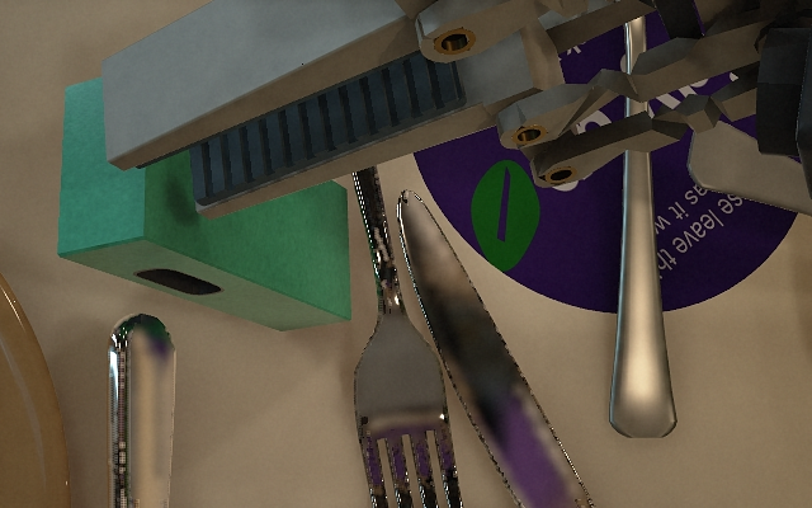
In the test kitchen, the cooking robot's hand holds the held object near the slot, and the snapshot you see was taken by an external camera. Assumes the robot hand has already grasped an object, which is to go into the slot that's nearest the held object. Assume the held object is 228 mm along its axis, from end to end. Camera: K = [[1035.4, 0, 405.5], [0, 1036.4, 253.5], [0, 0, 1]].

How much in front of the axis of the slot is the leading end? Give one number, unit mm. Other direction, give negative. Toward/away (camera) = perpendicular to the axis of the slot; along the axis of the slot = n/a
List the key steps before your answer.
Leading end at (144, 316), slot at (181, 282)
Gap along the axis ≈ 7.0 mm
Pushed straight in, it lands at (144, 285)
Its miss has a component of 3.1 px away from the viewer
Scale that way ≈ 1.21 px/mm
Offset = 3.1 / 1.21 = 2.6 mm
Answer: -2.6

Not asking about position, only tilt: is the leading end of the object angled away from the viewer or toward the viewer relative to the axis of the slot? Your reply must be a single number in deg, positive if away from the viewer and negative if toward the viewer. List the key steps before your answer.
If it were straight, the object would be seen about 77° from end-on
It's seen about 78° from end-on
Its rear end leans 78 - 77 = 1° away from the viewer, so its leading end points toward the viewer
Answer: -1
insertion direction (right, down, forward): [-0.05, -0.96, 0.29]
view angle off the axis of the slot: 75°
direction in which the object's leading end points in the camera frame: [-0.04, -0.96, 0.27]
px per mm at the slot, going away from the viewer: 1.2
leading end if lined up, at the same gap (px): (181, 313)
